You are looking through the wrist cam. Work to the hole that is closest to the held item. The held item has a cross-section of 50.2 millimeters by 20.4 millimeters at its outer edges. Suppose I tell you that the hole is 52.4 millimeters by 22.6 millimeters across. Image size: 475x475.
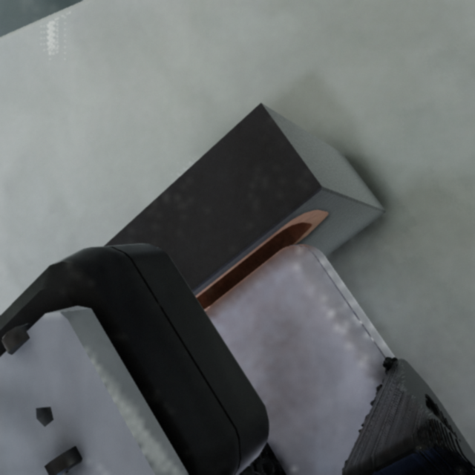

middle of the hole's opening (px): x=246, y=269
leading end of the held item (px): x=250, y=276
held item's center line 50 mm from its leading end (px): x=331, y=404
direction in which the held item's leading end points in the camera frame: [-0.52, -0.81, 0.29]
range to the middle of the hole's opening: 18.4 cm
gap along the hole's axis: 1 mm
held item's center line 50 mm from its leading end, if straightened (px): x=331, y=404
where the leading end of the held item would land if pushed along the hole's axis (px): x=248, y=274
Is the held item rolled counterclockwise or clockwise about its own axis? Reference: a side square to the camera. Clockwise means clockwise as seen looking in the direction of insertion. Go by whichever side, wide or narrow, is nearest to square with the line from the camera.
counterclockwise
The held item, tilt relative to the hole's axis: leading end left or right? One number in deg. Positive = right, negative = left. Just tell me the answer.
0
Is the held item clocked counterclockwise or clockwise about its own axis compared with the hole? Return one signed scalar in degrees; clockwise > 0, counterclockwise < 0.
-3
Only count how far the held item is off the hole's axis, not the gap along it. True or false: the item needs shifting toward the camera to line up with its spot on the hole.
True
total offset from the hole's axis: 7 mm
